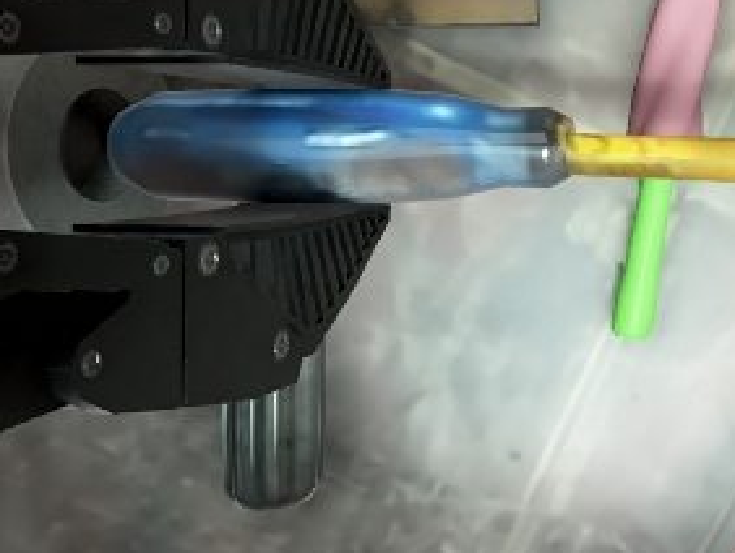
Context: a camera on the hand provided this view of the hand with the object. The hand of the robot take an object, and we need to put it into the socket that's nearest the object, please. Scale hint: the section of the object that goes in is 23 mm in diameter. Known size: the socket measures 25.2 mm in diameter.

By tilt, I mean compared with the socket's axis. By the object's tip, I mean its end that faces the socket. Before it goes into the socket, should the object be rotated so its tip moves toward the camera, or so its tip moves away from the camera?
It should be rotated so its tip moves away from the camera.
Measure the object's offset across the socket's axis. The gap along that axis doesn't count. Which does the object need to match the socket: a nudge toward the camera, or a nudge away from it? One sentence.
It needs a nudge away from the camera.
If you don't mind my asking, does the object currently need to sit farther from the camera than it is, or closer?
farther
